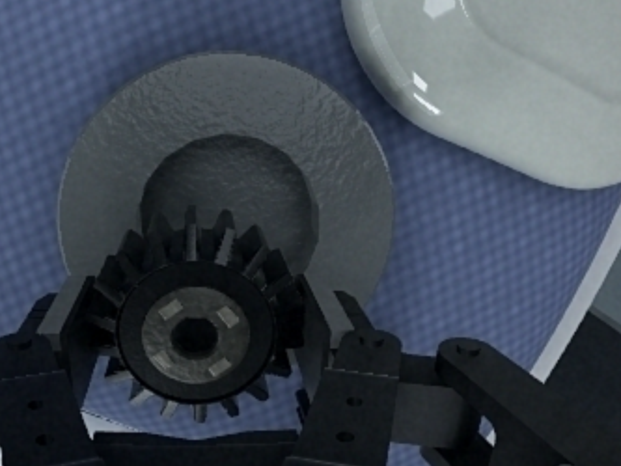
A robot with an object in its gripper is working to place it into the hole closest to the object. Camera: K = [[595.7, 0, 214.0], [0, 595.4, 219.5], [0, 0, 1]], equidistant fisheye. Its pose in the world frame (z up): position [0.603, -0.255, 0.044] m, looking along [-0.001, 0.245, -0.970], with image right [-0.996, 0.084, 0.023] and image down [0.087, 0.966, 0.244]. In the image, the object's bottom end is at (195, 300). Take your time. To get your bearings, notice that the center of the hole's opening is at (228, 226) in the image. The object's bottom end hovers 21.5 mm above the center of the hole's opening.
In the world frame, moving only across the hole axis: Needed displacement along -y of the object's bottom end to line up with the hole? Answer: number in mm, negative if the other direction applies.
13.6

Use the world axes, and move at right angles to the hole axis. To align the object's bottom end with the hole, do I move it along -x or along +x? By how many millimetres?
-x, 10.6 mm

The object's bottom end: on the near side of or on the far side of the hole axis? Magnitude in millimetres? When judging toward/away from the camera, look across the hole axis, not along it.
Far side, 13.9 mm

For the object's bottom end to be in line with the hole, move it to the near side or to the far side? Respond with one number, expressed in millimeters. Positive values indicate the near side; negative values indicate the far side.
13.9

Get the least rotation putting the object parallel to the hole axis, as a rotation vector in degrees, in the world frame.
[1, 0, 0]

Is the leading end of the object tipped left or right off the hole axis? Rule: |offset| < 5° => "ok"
ok

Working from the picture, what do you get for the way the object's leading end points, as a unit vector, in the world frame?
[0.00, -0.01, -1.00]
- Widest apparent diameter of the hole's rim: 185 px
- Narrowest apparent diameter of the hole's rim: 176 px
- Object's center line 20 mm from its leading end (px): (195, 333)
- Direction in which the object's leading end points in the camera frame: [-0.03, -0.25, 0.97]
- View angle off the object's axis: 22°
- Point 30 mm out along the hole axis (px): (233, 258)
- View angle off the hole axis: 15°
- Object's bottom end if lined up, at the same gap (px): (232, 248)
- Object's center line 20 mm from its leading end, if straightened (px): (195, 332)
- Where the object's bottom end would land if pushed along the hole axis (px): (196, 273)
